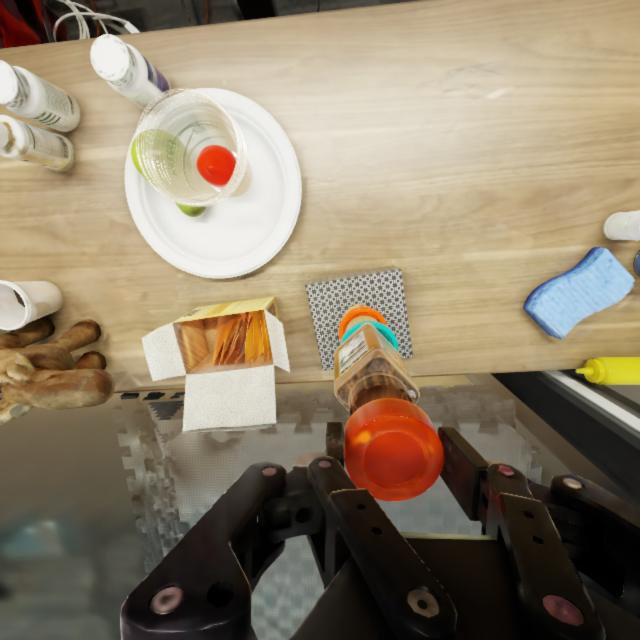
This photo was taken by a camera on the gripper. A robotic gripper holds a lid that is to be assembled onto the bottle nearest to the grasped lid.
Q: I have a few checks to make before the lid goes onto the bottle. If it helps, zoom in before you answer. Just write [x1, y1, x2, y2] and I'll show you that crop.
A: [260, 330, 470, 540]
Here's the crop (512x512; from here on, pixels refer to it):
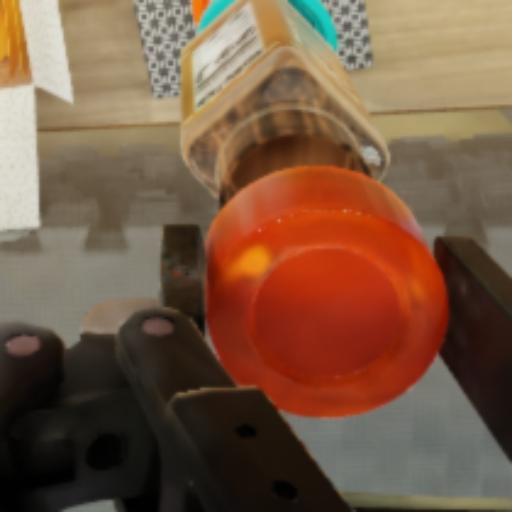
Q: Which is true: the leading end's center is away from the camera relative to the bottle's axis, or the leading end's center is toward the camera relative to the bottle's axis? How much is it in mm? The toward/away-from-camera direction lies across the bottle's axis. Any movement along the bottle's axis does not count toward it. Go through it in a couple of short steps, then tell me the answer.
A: Leading end at (313, 268), bottle at (296, 201)
Gap along the axis ≈ 34.1 mm
Pushed straight on, it lands at (290, 184)
Its miss has a component of 17.6 px toward the camera
Scale that way ≈ 3.83 px/mm
Offset = 17.6 / 3.83 = 4.6 mm
Answer: 4.6 mm toward
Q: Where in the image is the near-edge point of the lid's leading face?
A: (286, 168)
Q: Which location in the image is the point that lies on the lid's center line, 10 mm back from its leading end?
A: (322, 299)
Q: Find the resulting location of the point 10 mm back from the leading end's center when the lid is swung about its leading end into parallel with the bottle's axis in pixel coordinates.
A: (321, 299)
